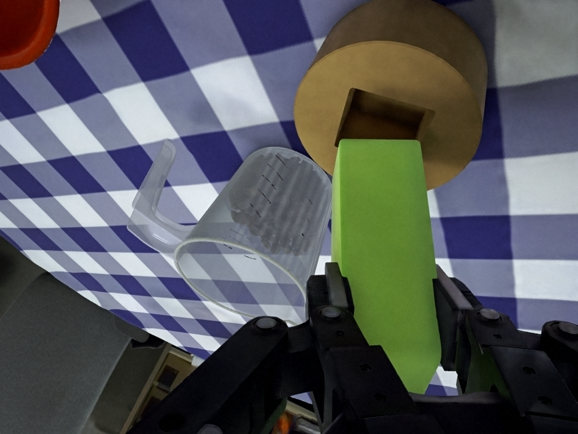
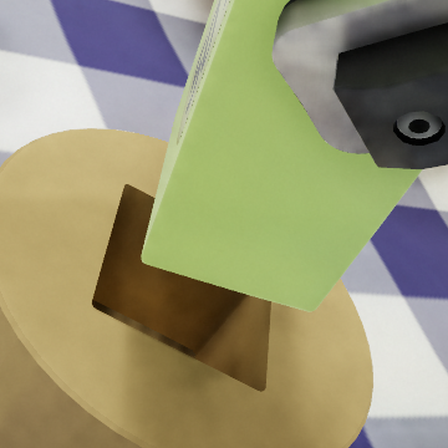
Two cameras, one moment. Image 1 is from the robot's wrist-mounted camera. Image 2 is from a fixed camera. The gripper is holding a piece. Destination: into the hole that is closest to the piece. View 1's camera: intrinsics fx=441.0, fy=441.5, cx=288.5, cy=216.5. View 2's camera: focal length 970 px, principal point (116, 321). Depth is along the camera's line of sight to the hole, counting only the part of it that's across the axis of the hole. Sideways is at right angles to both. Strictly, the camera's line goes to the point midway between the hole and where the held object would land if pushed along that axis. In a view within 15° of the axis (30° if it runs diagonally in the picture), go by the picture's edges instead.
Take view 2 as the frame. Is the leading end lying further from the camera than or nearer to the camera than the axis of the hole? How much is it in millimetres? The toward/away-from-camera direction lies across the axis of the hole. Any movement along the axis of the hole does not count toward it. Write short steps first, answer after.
View 2: leading end at (238, 218), hole at (191, 282)
View 1: leading end at (373, 157), hole at (381, 130)
Let g be the gap along the axis, d the offset away from view 2's camera, and s the offset to the right in view 2
s ≈ -0.3 mm
In view 2 it looks 13.8 mm out along the axis: 0.79 g + 0.61 d = 13.8
In view 1 it looks 0.3 mm across the axis (right is positive): -0.95 d + 0.33 s = 0.3
Solving: g = 17.8 mm, d = -0.4 mm
Answer: 0.4 mm nearer
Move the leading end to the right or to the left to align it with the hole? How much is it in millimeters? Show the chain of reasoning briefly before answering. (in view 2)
Leading end at (238, 218), hole at (191, 282)
Gap along the axis ≈ 17.8 mm
Pushed straight in, it lands at (189, 282)
Its miss has a component of 1.7 px to the left
Scale that way ≈ 5.33 px/mm
Offset = 1.7 / 5.33 = 0.3 mm
Answer: 0.3 mm right
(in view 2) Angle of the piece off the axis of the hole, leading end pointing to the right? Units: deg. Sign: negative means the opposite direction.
6
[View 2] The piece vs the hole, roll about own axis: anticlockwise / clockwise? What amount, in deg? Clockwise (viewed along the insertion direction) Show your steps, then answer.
Across its leading end, its midline runs from (158, 196) to (318, 241)
Matched to the hole, that would run from (159, 192) to (318, 244)
So it's rolled about 3° anticlockwise
Answer: 3 deg anticlockwise
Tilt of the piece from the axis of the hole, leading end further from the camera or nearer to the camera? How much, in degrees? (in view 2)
22 deg further
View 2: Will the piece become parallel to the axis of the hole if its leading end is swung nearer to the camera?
yes
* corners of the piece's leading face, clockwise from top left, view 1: (340, 135), (418, 137), (401, 175), (333, 173)
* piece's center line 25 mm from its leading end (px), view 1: (376, 210)
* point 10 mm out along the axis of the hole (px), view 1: (376, 144)
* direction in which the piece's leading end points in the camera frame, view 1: [0.02, -0.91, 0.42]
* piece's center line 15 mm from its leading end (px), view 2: (263, 170)
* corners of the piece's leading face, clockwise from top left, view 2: (175, 128), (329, 171), (308, 316), (140, 270)
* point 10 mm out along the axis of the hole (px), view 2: (218, 247)
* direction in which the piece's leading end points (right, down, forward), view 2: [-0.16, 0.43, 0.89]
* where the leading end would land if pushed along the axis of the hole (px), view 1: (381, 131)
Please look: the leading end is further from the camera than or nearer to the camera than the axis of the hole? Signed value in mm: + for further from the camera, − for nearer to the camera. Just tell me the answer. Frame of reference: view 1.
0.5
